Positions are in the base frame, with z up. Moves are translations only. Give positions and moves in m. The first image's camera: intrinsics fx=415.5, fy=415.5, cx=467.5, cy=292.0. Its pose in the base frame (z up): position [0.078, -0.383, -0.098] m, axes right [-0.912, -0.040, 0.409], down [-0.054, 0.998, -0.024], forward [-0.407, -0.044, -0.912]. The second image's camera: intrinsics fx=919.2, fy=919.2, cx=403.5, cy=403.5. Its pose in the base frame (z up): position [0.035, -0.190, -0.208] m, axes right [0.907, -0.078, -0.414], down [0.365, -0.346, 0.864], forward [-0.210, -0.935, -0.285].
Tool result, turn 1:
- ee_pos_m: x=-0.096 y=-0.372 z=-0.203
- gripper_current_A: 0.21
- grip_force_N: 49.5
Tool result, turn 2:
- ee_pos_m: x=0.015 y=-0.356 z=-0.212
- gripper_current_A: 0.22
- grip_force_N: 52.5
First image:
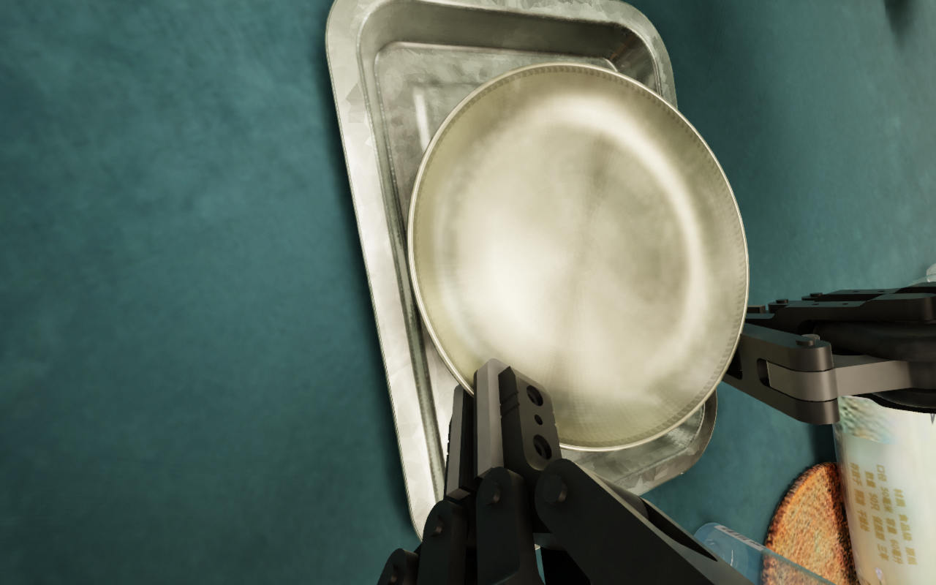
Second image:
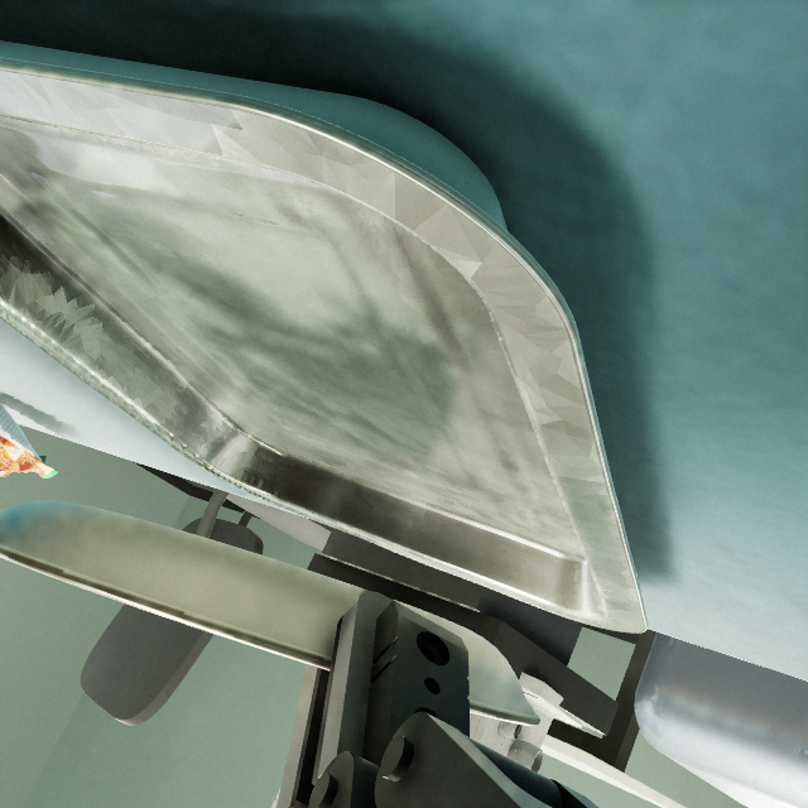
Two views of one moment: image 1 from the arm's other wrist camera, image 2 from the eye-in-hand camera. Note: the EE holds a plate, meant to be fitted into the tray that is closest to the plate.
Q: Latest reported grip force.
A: 52.5 N
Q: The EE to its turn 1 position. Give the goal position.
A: x=-0.096 y=-0.372 z=-0.203
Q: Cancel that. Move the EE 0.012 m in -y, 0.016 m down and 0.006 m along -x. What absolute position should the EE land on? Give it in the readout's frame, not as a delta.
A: x=0.009 y=-0.368 z=-0.228
